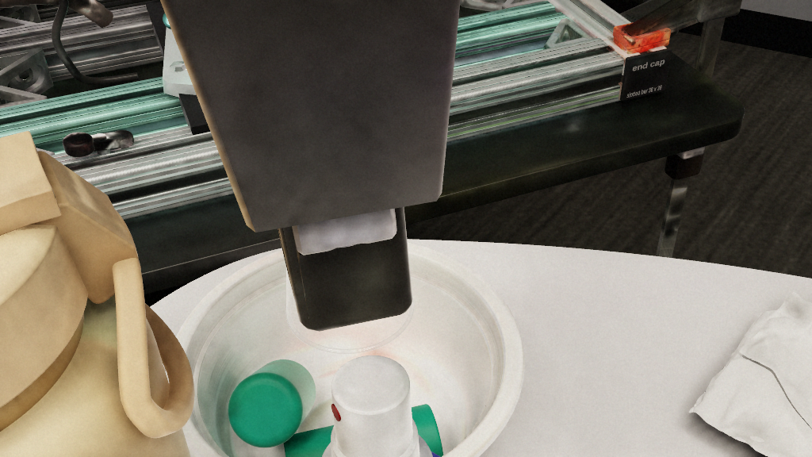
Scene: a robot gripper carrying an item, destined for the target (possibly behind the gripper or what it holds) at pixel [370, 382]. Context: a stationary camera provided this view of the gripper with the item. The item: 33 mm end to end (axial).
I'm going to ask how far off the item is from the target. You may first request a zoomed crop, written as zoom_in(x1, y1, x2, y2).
zoom_in(220, 227, 450, 457)
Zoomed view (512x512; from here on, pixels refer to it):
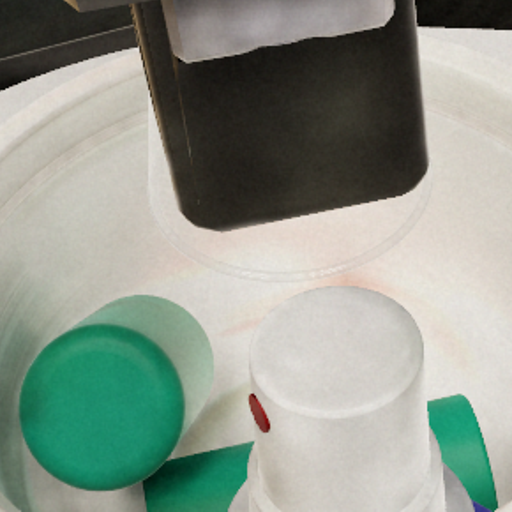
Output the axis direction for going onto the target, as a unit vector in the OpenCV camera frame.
[0.03, 0.78, 0.62]
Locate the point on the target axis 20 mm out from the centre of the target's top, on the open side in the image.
[323, 202]
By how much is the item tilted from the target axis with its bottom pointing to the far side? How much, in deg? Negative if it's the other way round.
-1
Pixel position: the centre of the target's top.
[336, 346]
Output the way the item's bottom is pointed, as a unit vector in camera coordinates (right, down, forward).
[0.02, 0.79, 0.61]
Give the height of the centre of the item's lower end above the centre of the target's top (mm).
17.5
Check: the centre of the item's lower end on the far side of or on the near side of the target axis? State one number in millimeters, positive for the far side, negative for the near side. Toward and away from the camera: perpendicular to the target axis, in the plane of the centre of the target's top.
6.0
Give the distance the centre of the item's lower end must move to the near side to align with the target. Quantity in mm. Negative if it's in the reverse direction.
6.0
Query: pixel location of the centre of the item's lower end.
[291, 181]
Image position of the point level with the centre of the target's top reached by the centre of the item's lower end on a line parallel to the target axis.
[303, 304]
